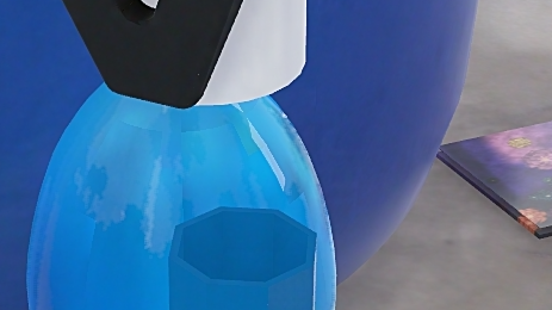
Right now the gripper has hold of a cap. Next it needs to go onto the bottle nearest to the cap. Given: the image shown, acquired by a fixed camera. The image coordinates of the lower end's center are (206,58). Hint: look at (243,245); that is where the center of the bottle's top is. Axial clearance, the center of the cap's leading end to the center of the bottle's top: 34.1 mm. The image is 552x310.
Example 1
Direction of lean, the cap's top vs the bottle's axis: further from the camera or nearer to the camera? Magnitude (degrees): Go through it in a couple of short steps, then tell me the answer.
If it were straight, the cap would be seen about 63° from end-on
It's seen about 63° from end-on
Its top leans 63 - 63 = 0°
=> 0°
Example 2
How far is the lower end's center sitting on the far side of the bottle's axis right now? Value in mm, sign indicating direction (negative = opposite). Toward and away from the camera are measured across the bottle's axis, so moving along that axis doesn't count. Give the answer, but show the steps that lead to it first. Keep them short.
Lower end at (206,58), bottle at (243,245)
Gap along the axis ≈ 34.1 mm
Pushed straight on, it lands at (207,243)
Its miss has a component of 1.7 px further from the camera
Scale that way ≈ 3.28 px/mm
Offset = 1.7 / 3.28 = 0.5 mm
=> 0.5
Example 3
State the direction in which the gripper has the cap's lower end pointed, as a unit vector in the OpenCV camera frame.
[0.03, 0.88, 0.47]
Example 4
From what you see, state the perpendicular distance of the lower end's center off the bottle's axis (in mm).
6.0
